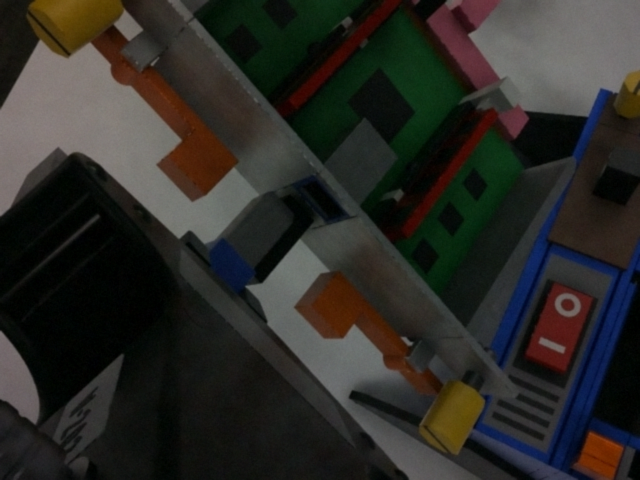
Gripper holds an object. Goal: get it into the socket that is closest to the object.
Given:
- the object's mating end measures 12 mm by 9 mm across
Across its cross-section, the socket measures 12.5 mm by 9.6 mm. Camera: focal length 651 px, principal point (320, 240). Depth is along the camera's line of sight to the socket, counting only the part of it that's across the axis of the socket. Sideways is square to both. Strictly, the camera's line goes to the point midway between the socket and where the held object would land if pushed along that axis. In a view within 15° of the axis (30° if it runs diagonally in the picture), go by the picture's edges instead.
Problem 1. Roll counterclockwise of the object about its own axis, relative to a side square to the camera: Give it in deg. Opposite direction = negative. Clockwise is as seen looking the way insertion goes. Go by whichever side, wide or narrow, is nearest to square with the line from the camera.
-13.8
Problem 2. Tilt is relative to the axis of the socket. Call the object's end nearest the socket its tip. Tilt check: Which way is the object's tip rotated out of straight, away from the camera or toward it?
The tip is rotated 2.1° away from the camera.
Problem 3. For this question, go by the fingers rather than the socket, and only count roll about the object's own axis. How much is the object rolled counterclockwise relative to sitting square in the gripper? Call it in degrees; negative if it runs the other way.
-1.2
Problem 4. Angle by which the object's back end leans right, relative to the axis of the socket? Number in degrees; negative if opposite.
0.5
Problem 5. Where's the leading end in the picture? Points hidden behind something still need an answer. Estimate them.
(278, 204)
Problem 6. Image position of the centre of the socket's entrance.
(320, 201)
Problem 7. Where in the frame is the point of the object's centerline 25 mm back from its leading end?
(226, 262)
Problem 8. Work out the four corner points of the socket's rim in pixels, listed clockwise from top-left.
(298, 188), (315, 181), (343, 214), (325, 219)
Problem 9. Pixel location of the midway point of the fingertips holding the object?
(201, 288)
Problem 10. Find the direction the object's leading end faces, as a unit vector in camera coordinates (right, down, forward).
[0.55, -0.68, 0.48]
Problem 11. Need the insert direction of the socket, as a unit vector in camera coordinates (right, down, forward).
[0.57, -0.69, 0.45]
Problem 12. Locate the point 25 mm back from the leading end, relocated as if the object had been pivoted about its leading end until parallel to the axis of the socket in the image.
(225, 262)
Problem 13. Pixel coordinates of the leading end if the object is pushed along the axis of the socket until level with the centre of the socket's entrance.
(294, 185)
